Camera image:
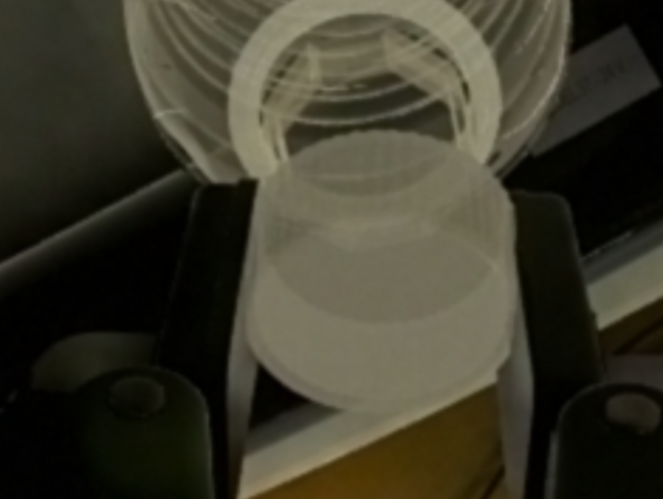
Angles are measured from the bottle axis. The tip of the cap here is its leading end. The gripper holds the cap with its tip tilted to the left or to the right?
The tip is tilted to the right.

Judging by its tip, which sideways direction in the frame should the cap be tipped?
Left

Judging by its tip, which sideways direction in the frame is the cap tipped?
Right

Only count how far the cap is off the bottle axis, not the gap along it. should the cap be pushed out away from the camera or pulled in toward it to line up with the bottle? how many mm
pulled in toward the camera, 7 mm

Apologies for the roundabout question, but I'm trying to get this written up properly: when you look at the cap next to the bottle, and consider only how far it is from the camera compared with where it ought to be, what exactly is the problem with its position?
It's too far from the camera

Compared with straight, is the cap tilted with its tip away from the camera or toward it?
It's tilted with its tip toward the camera.

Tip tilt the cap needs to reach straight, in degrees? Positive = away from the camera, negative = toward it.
+9°
